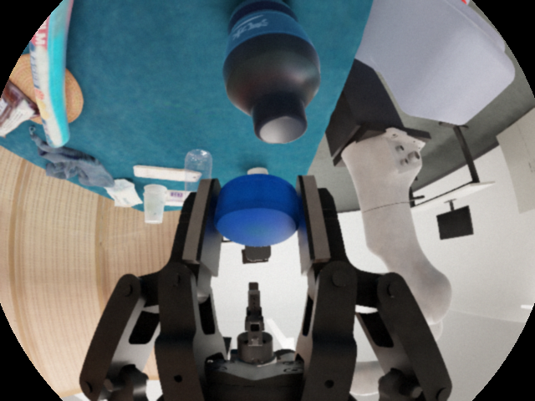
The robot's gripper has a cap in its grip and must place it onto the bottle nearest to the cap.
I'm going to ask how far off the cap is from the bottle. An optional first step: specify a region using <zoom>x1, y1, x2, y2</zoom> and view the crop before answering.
<zoom>150, 80, 360, 290</zoom>
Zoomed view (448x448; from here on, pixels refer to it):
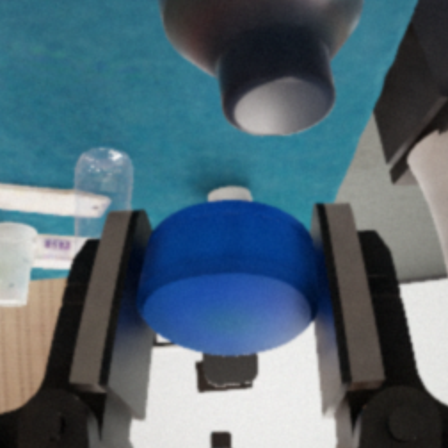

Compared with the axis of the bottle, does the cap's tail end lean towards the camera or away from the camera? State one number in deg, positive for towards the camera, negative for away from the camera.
25

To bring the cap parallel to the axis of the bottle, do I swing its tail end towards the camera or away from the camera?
Away

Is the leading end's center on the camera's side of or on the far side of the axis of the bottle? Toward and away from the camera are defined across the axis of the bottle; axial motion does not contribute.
Camera's side

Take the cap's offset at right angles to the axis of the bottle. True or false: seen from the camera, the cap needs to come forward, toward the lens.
False
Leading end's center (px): (230, 257)
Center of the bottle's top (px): (280, 110)
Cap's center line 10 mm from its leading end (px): (229, 298)
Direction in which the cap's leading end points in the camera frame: [-0.02, -0.77, 0.64]

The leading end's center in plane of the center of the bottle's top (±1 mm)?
No
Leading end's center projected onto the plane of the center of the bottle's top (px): (218, 111)
